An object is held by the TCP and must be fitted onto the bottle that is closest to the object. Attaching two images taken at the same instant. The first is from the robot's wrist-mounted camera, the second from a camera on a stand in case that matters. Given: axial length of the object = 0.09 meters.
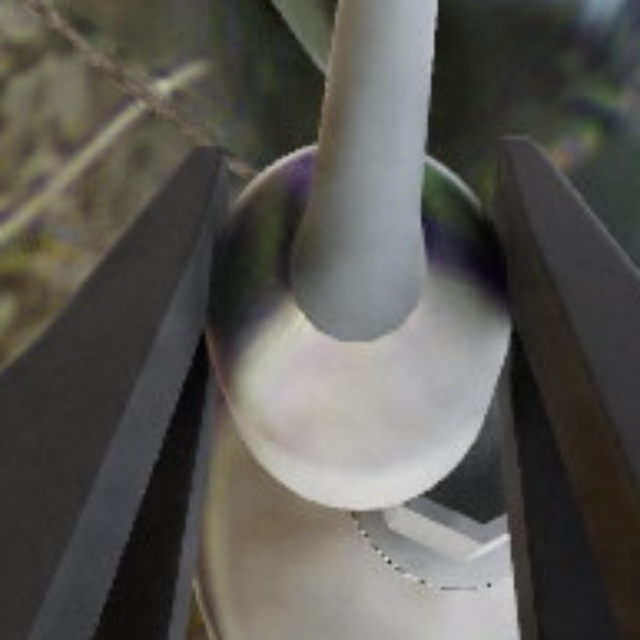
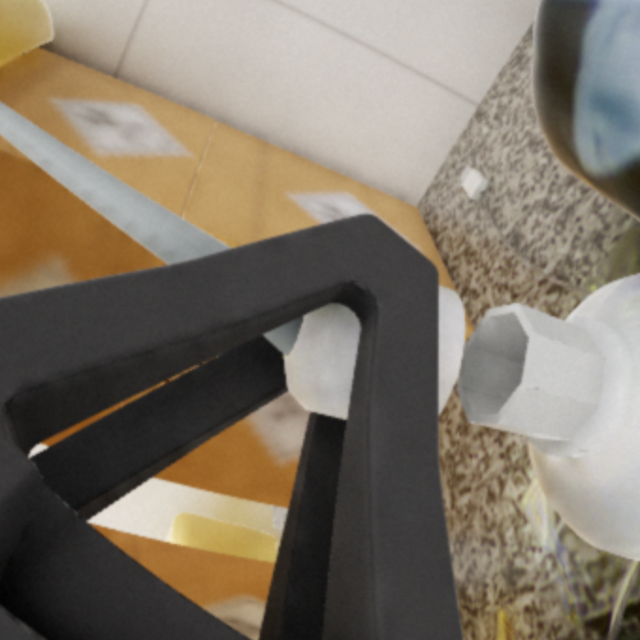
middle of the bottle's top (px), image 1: (475, 416)
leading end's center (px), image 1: (358, 348)
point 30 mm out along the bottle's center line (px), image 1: (532, 332)
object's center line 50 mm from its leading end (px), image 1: (357, 130)
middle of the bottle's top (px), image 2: (492, 363)
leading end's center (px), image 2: (427, 360)
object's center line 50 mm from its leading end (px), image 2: (127, 269)
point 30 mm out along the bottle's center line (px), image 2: (310, 303)
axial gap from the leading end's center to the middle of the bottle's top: 4.9 mm
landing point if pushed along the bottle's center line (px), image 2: (451, 368)
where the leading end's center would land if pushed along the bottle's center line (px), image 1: (354, 361)
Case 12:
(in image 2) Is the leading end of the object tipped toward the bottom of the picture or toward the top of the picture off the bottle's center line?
up
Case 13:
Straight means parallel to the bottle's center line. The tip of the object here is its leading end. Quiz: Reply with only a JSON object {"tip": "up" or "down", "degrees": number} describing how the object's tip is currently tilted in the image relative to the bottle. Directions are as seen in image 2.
{"tip": "up", "degrees": 2}
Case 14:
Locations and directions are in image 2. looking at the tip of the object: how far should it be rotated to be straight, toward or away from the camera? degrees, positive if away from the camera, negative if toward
+4°
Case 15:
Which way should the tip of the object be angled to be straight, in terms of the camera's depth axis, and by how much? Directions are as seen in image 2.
Away from the camera, 4°
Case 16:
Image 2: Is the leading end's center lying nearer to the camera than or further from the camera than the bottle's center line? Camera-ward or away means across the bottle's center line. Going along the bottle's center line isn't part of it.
further
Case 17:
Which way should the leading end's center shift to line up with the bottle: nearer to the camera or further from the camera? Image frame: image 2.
nearer
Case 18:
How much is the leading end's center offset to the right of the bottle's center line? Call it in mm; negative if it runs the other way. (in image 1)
-11.2
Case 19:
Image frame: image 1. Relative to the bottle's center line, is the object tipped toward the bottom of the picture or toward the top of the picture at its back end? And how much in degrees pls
up, 1 deg
